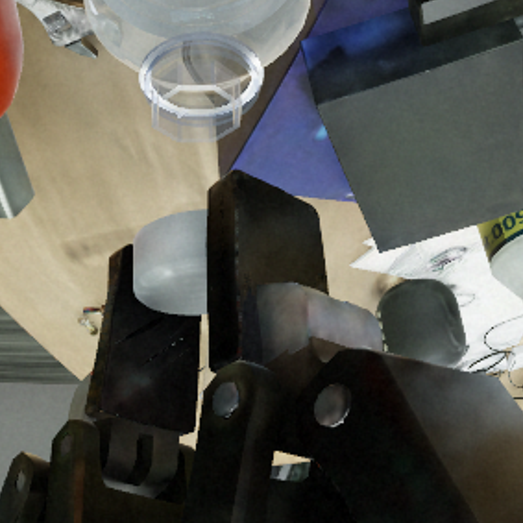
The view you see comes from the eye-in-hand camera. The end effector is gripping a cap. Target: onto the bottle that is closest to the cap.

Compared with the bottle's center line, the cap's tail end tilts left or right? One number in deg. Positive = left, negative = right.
-4
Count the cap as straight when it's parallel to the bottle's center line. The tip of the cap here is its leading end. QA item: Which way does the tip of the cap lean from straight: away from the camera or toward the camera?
The tip leans 2° toward the camera.
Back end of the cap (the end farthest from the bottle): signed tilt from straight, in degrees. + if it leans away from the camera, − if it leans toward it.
2°
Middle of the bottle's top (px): (195,115)
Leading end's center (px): (200,241)
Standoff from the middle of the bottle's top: 33 mm
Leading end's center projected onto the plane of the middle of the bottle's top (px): (196,115)
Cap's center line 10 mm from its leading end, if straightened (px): (202,287)
